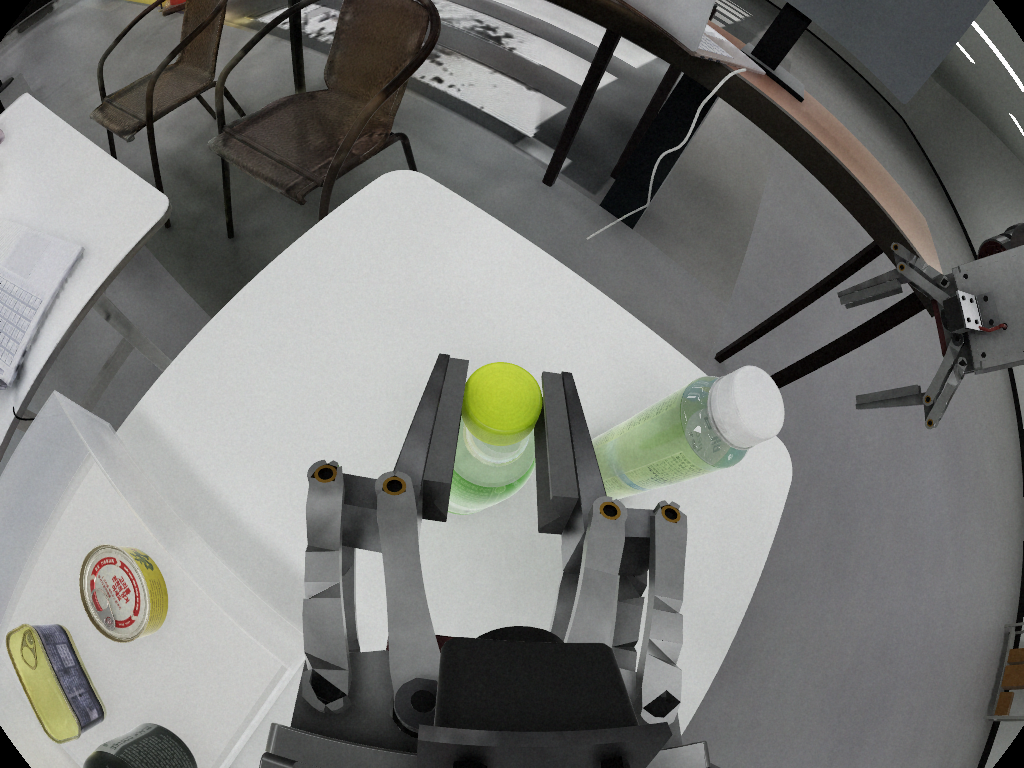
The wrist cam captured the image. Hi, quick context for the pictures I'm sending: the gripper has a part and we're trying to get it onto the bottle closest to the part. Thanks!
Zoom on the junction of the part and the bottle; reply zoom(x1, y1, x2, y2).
zoom(420, 350, 570, 500)
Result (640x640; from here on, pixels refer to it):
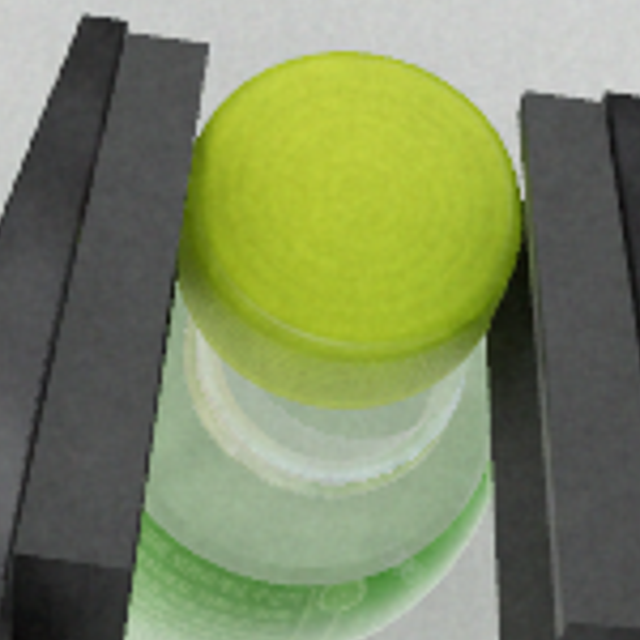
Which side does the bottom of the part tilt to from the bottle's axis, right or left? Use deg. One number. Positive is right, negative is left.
+6
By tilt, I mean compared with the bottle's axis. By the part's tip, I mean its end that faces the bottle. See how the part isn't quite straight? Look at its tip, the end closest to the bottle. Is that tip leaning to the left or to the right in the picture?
Right
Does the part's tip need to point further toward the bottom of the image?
No
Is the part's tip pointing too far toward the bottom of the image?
Yes
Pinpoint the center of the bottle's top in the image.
[357, 318]
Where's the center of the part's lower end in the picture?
[339, 253]
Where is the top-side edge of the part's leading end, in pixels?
[339, 107]
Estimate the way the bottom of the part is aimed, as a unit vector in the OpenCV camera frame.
[-0.14, 0.45, 0.88]
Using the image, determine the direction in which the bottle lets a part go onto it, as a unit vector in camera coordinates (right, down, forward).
[-0.24, 0.35, 0.91]
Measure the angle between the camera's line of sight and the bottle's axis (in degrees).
20°
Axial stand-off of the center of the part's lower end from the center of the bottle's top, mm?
21 mm
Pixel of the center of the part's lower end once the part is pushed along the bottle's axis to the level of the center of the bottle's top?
[296, 314]
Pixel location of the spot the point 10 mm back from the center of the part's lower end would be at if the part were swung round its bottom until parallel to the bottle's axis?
[364, 219]
